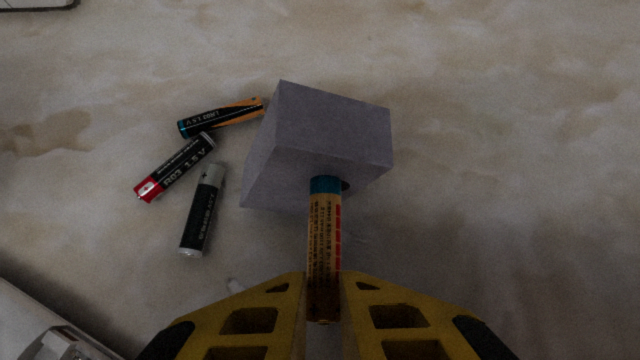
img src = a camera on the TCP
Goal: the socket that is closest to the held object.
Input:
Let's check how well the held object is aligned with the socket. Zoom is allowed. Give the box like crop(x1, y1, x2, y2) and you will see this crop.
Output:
crop(240, 130, 420, 310)
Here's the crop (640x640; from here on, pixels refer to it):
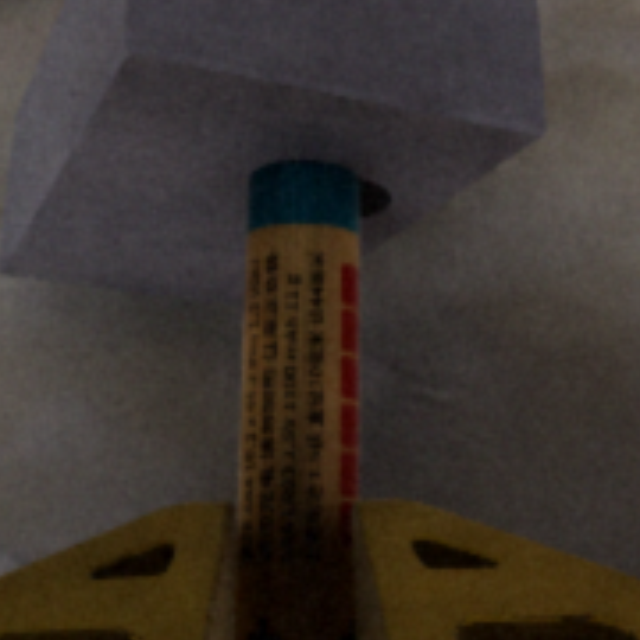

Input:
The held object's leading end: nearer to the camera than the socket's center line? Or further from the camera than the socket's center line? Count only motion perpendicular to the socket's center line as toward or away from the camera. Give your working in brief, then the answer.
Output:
Leading end at (304, 171), socket at (329, 199)
Gap along the axis ≈ 0.8 mm
Pushed straight in, it lands at (304, 162)
Its miss has a component of 36.1 px nearer to the camera
Scale that way ≈ 4.01 px/mm
Offset = 36.1 / 4.01 = 9.0 mm
Answer: Nearer

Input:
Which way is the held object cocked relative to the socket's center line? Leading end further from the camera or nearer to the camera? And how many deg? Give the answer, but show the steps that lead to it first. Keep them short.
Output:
If it were straight, the held object would be seen about 67° from end-on
It's seen about 72° from end-on
Its tail end leans 72 - 67 = 5° further from the camera, so its leading end points nearer to the camera
Answer: Nearer, 5 degrees
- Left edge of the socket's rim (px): (267, 198)
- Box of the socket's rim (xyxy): [267, 175, 391, 220]
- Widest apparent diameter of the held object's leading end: 111 px
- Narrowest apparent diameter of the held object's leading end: 35 px
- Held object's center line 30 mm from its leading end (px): (298, 516)
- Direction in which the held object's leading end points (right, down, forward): [0.02, -0.95, 0.30]
